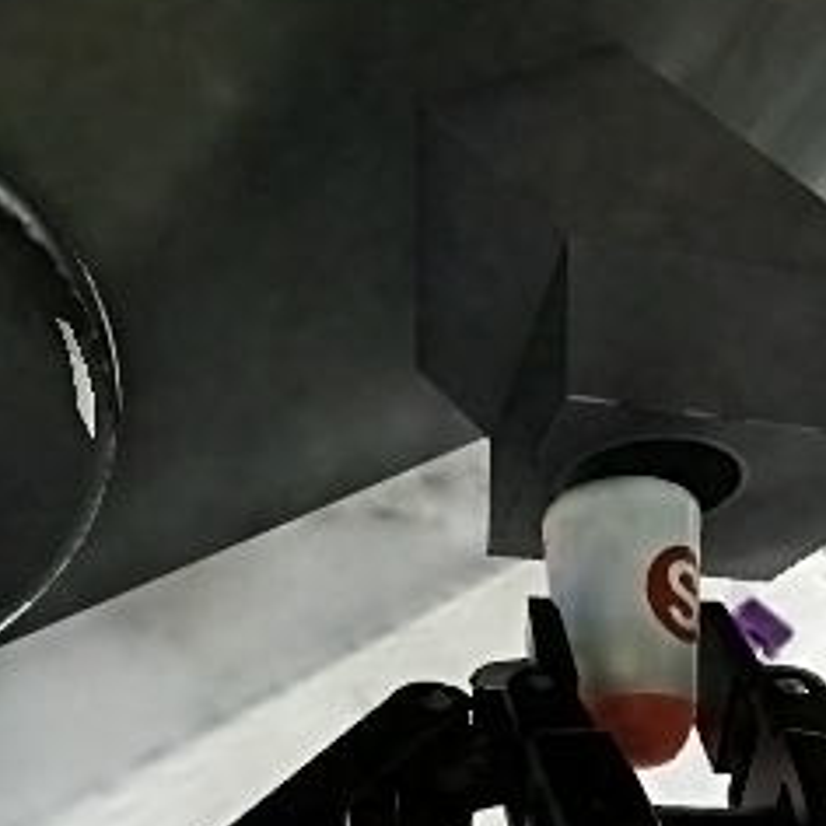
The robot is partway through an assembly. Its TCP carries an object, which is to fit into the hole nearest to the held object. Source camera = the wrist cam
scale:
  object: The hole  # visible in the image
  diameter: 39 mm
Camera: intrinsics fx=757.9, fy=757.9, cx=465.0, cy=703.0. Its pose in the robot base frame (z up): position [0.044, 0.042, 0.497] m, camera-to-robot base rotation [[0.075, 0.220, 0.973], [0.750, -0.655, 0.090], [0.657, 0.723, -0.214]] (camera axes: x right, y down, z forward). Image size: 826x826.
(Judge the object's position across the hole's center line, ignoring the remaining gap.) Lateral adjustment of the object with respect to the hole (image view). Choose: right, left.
Right

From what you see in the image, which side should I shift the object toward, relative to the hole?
The right

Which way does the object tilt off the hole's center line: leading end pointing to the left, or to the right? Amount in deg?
Left, 0.7 deg

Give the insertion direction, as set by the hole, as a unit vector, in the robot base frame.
[0.00, 0.68, -0.73]

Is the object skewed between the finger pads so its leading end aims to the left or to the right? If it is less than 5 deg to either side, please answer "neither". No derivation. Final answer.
neither

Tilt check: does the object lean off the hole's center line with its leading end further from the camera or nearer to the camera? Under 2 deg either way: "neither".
neither

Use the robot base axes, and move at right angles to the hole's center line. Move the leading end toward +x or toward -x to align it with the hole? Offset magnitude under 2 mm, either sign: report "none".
-x

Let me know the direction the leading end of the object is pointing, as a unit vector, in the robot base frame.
[-0.02, 0.67, -0.74]

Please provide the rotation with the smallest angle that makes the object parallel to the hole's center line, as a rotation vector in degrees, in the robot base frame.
[1, -1, -1]
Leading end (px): (619, 507)
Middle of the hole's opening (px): (648, 487)
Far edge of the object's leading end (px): (621, 537)
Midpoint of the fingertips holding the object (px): (617, 635)
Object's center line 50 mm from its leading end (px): (626, 724)
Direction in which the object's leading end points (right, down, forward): [0.01, -0.98, 0.20]
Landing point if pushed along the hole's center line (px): (619, 495)
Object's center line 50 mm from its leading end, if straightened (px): (623, 723)
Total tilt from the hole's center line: 1.2 deg
